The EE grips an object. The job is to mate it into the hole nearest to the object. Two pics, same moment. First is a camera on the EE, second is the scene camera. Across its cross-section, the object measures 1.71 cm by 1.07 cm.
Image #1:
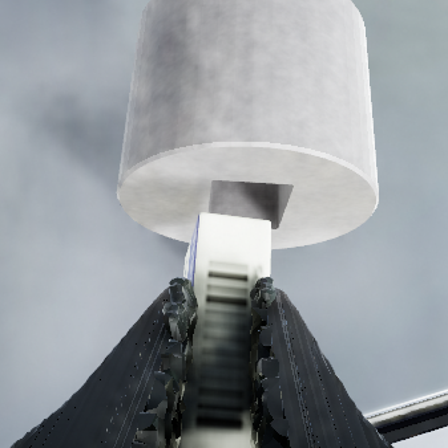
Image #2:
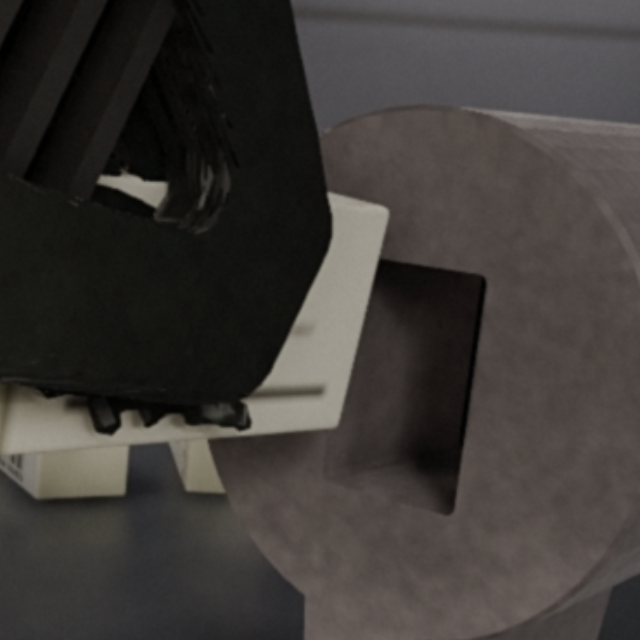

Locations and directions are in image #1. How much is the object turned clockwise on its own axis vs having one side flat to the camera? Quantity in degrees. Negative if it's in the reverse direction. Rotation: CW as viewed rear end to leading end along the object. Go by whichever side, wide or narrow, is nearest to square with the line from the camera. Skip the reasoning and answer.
8
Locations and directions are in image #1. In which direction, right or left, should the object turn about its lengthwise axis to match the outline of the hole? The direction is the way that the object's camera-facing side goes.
left
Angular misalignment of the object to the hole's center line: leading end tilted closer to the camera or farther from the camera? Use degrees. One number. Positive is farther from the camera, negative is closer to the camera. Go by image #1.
4
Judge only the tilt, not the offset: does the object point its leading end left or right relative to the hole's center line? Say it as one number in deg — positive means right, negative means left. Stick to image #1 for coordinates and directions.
1
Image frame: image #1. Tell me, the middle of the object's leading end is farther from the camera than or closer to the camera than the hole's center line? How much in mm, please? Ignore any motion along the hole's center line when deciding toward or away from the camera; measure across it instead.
closer, 6.7 mm
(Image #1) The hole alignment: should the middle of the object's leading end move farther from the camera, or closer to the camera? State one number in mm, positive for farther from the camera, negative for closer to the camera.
6.7
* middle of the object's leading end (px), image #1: (226, 238)
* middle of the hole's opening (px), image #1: (247, 206)
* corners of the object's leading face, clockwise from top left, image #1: (199, 210), (272, 219), (249, 263), (185, 256)
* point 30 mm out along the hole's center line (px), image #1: (242, 394)
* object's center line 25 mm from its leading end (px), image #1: (215, 410)
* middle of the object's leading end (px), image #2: (311, 304)
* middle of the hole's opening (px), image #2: (399, 384)
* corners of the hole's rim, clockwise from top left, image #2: (347, 253), (487, 275), (453, 517), (321, 480)
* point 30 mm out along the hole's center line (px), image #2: (154, 427)
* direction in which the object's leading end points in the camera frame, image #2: [0.67, -0.10, 0.74]
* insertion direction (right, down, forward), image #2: [0.66, -0.17, 0.73]
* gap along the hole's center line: 8.4 mm
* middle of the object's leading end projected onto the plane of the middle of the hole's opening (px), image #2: (371, 298)
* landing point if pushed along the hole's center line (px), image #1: (228, 189)
